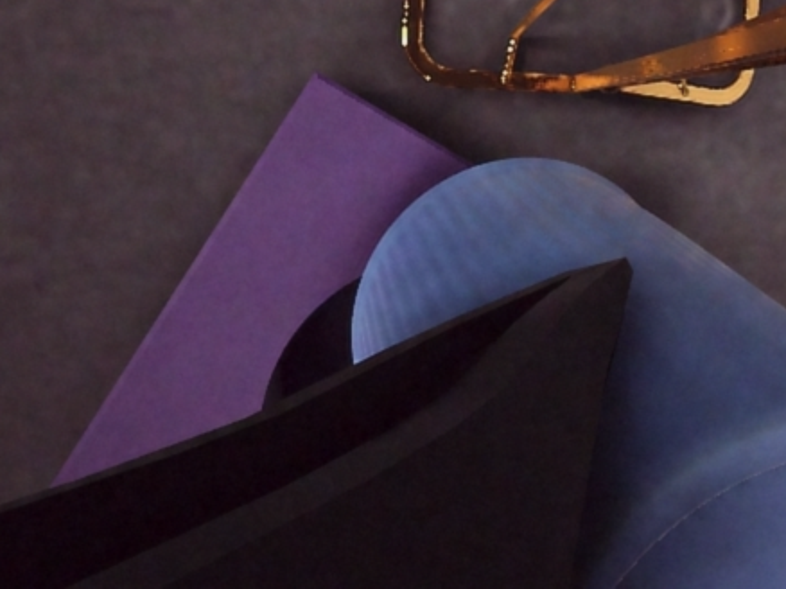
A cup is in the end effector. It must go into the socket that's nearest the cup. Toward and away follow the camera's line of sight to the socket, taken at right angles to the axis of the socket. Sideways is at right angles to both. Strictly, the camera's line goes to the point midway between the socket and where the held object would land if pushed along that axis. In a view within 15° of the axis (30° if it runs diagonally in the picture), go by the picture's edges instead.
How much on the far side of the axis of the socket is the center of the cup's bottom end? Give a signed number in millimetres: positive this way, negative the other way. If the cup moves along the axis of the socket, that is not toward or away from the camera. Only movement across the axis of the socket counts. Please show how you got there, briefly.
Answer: Leading end at (524, 321), socket at (436, 414)
Gap along the axis ≈ 11.6 mm
Pushed straight in, it lands at (514, 308)
Its miss has a component of 56.2 px towards the camera
Scale that way ≈ 3.5 px/mm
Offset = 56.2 / 3.5 = 16.1 mm
=> -16.1
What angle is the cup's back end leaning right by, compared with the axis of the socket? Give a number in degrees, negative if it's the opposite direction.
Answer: -2
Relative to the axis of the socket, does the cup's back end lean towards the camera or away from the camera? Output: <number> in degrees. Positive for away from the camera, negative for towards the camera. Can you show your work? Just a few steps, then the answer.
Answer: If it were straight, the cup would be seen about 23° from end-on
It's seen about 23° from end-on
Its back end leans 23 - 23 = 0°
=> 0
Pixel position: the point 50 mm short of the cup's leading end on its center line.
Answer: (587, 413)
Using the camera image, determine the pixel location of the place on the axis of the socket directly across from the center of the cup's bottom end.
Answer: (441, 436)
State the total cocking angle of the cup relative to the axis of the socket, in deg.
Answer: 2°
